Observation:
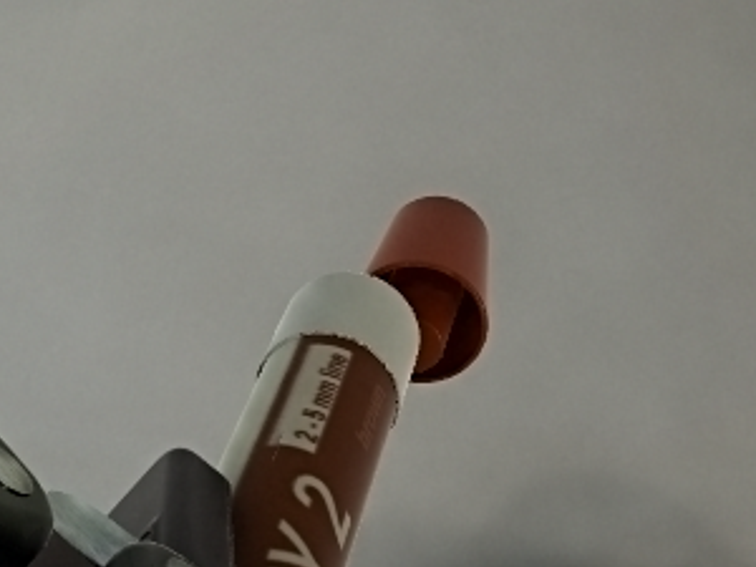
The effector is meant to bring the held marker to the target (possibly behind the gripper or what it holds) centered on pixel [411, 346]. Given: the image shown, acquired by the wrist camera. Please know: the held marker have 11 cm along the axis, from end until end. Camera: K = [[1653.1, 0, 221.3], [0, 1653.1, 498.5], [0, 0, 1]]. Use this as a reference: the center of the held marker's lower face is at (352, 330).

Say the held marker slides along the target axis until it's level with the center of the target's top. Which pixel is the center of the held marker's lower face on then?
(357, 314)
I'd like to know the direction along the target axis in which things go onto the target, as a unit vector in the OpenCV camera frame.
[0.22, -0.60, 0.77]
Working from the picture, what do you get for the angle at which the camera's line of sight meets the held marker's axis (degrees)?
30
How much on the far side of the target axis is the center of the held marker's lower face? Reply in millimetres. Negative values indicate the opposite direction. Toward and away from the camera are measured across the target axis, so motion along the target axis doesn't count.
-2.6
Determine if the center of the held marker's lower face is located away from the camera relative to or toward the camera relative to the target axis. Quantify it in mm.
2.6 mm toward
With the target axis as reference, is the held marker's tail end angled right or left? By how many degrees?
2° left
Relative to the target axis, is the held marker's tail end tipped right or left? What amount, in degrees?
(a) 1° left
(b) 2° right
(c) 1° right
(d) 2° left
d
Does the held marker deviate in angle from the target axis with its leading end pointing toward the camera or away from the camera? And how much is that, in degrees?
2° away
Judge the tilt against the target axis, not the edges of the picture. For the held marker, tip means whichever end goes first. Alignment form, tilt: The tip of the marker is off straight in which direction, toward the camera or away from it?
The tip is off straight by 2° away from the camera.
